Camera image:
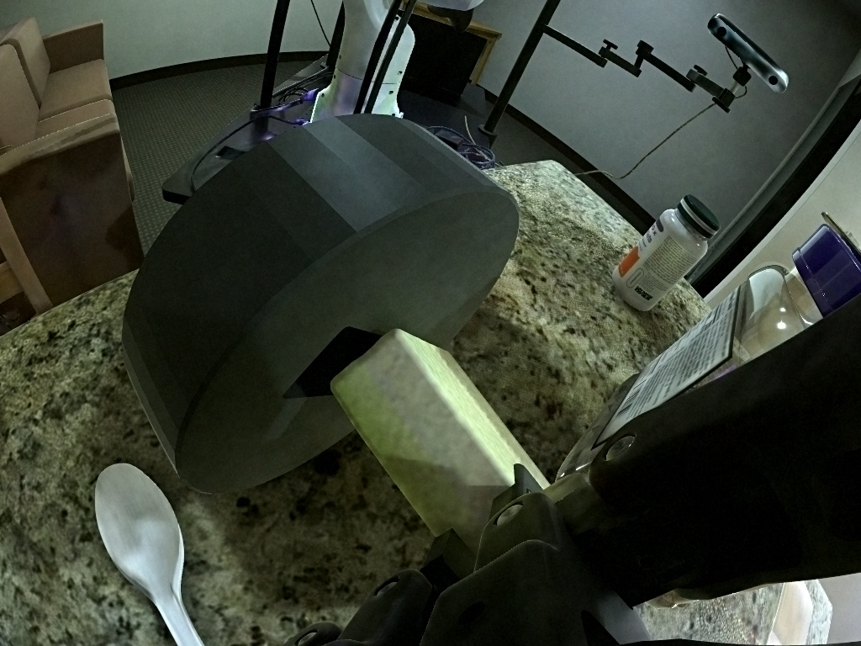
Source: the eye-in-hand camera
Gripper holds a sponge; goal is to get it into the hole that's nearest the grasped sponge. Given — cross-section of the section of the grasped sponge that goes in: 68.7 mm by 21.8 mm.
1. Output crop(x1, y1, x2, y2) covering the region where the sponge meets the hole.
crop(180, 140, 600, 560)
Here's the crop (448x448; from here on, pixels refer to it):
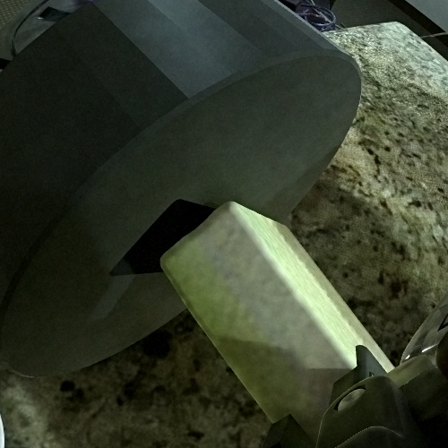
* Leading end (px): [235, 236]
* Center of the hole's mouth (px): [205, 242]
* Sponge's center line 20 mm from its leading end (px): [276, 292]
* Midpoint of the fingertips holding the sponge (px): [345, 401]
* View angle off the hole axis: 74 degrees
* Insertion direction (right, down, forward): [-0.67, -0.70, 0.25]
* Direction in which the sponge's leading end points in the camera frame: [-0.59, -0.77, 0.25]
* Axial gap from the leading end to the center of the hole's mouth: 2 mm
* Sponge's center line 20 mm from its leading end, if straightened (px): [282, 287]
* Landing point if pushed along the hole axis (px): [229, 230]

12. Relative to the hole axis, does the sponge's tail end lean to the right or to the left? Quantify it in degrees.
6 degrees left

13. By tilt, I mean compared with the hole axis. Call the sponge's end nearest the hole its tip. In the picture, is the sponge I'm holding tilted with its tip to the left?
No

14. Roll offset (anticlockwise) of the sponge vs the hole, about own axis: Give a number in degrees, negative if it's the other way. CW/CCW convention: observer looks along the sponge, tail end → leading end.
-2

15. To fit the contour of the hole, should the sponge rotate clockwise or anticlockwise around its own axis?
Anticlockwise

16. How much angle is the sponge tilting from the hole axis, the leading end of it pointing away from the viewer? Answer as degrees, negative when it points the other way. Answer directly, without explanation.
-1

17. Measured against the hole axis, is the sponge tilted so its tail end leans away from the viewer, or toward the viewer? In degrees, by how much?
1 degree away

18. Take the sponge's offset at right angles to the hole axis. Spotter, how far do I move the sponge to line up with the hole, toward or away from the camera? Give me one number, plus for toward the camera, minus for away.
+8 mm

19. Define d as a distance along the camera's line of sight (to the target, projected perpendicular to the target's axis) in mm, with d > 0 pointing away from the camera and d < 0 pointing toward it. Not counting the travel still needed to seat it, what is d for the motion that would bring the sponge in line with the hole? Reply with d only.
-8
